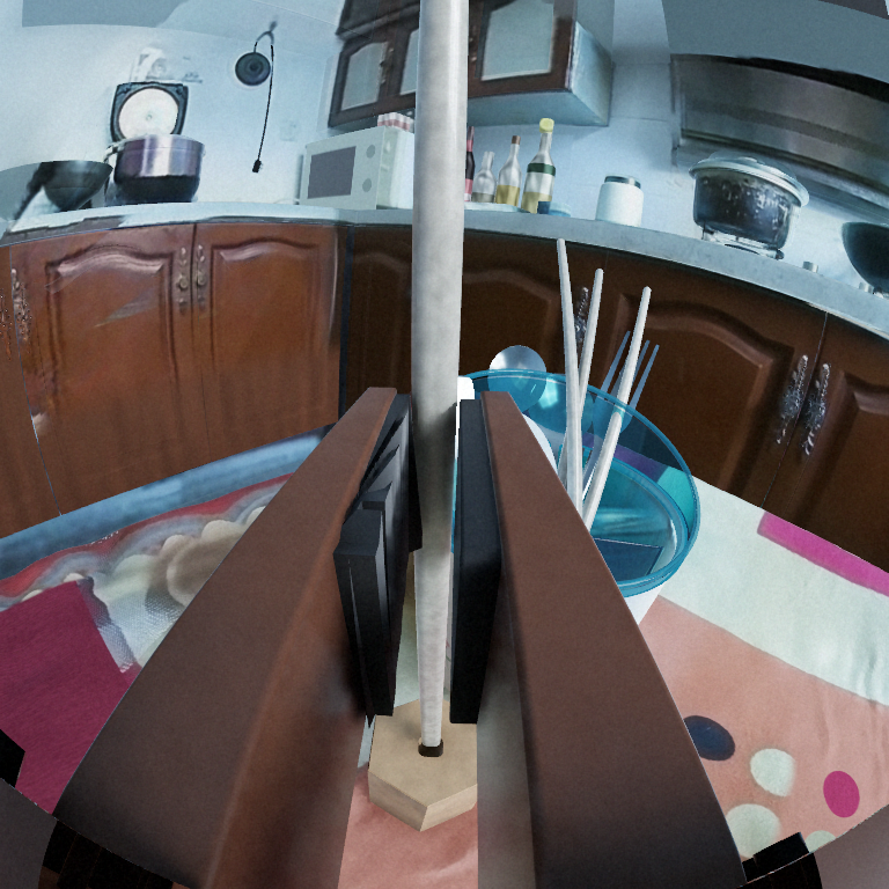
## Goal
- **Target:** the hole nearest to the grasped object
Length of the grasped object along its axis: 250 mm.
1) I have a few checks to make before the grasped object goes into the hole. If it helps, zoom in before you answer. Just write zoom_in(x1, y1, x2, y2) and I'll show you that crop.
zoom_in(350, 680, 470, 800)
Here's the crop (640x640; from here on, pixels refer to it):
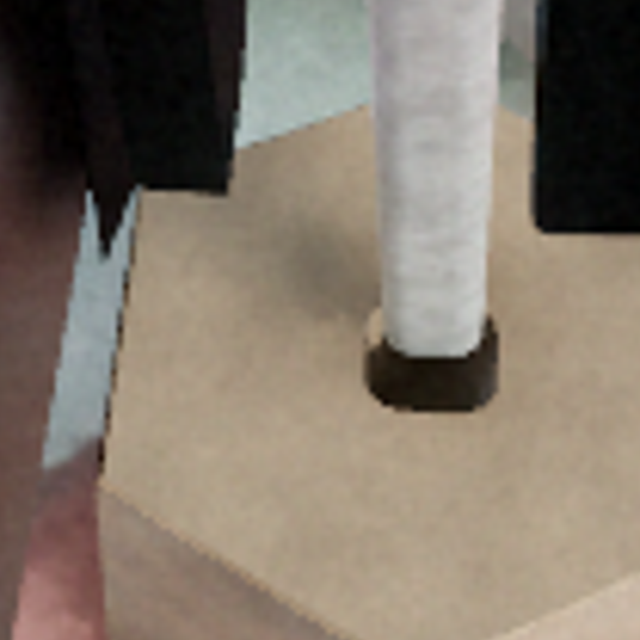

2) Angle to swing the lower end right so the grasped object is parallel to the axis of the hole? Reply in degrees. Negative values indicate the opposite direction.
-4

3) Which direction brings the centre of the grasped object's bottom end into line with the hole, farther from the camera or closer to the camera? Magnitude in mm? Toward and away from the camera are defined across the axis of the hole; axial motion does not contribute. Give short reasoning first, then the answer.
Lower end at (433, 315), hole at (431, 356)
Gap along the axis ≈ 5.6 mm
Pushed straight in, it lands at (426, 346)
Its miss has a component of 8.7 px farther from the camera
Scale that way ≈ 11.85 px/mm
Offset = 8.7 / 11.85 = 0.7 mm
Answer: closer, 0.7 mm

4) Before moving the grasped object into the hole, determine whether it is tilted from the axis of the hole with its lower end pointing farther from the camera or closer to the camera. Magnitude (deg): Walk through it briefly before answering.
If it were straight, the grasped object would be seen about 26° from end-on
It's seen about 19° from end-on
Its upper end leans 26 - 19 = 7° closer to the camera, so its lower end points farther from the camera
Answer: farther, 7 degrees
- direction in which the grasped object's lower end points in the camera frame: [-0.03, 0.85, 0.52]
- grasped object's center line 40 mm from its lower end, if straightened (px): (495, 26)
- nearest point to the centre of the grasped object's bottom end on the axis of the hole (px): (438, 325)
